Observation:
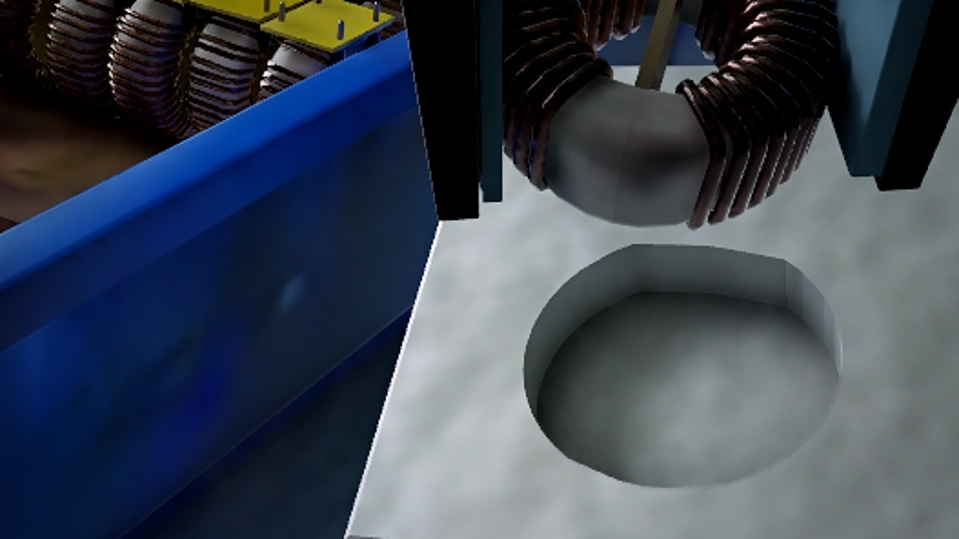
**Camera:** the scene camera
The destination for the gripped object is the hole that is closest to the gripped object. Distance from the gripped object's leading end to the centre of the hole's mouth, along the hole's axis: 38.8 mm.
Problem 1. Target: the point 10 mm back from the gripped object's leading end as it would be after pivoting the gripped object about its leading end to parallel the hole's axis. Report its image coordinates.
[638, 38]

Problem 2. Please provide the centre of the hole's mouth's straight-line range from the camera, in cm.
18.7 cm

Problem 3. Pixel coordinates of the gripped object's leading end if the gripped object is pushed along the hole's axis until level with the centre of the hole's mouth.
[679, 322]

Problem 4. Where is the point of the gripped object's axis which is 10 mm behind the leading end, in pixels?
[658, 49]

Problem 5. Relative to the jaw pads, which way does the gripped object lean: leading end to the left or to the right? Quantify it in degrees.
0 deg

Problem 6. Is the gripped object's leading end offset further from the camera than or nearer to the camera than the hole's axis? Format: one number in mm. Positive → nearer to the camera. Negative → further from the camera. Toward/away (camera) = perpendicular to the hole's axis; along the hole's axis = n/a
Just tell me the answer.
-5

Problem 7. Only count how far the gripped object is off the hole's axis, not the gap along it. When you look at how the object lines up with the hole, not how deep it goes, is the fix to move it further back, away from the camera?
No

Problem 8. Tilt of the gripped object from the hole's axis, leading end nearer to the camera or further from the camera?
further

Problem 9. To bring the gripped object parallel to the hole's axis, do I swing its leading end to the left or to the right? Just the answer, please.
right

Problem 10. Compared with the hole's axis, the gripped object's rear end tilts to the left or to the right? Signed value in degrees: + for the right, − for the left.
+11

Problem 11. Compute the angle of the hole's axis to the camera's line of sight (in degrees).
37

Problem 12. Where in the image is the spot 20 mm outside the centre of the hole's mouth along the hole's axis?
[664, 254]

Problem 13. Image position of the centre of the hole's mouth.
[679, 354]

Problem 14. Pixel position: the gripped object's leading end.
[648, 107]
